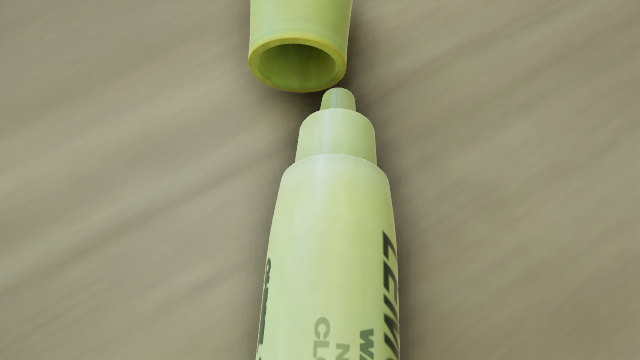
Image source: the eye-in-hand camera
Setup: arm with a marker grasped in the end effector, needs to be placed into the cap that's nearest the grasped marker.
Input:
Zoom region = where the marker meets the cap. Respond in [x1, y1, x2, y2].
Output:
[190, 0, 470, 280]
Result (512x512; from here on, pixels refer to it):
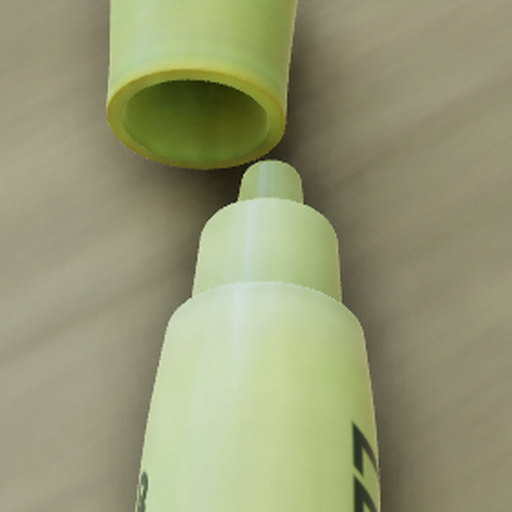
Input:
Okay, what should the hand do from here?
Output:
Tilt the marker's back end 11° away from the camera, pivoting on its leading end. Move the marker 7.0 mm left and 3.6 mm towards the camera. Then slide it straight in.
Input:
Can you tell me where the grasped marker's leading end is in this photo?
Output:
x=272, y=163
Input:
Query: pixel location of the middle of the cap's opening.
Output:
x=195, y=123
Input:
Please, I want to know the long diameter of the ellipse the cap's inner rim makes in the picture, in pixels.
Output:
147
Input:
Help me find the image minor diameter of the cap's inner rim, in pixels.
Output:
82
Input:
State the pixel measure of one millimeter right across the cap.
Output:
11.4
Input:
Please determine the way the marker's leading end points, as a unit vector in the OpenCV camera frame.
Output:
[0.05, -0.82, 0.57]
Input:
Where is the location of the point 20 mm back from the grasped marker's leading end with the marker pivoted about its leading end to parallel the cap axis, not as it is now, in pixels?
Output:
x=265, y=370
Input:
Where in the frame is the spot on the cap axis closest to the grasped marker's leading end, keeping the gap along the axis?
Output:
x=194, y=137
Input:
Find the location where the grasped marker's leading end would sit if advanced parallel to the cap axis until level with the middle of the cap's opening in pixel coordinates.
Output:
x=272, y=149
